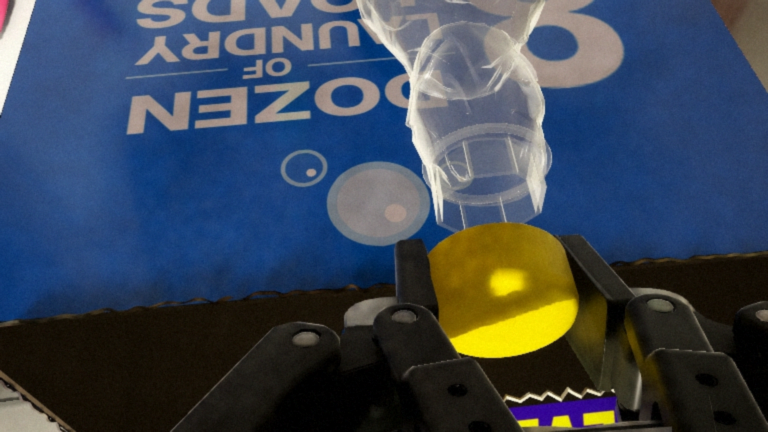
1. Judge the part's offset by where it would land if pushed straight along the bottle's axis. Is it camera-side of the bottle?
Yes.
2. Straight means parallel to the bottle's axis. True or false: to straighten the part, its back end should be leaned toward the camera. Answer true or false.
false
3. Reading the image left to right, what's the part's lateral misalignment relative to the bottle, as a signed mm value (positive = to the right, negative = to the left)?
-2.7 mm
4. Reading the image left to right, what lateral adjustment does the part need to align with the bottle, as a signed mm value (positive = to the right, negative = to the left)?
+2.7 mm
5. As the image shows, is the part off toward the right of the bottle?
No
